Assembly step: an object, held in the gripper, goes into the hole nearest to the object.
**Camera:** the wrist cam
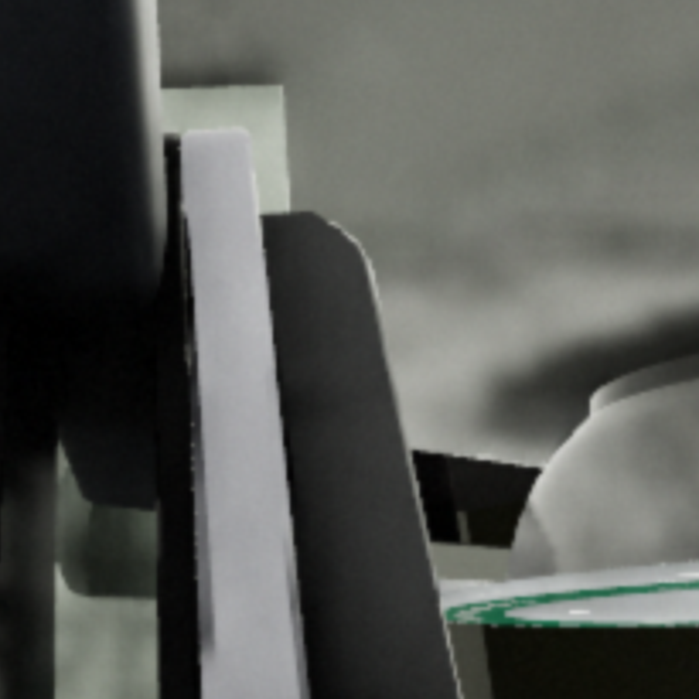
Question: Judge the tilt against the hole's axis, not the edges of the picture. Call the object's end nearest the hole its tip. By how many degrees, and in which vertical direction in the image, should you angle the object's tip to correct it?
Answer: 5° up
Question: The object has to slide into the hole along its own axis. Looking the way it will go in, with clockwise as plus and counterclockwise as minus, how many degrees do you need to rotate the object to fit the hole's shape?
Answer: -5°
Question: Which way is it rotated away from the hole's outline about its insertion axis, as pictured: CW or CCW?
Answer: CW
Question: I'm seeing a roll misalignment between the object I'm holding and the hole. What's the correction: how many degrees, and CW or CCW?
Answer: 5° CCW
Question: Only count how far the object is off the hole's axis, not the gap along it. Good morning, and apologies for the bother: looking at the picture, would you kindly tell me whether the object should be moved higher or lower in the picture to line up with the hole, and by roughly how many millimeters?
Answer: Lower, by 5 mm
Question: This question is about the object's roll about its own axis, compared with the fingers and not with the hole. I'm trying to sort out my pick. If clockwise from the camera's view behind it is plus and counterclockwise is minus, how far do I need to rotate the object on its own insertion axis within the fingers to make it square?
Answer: -8°
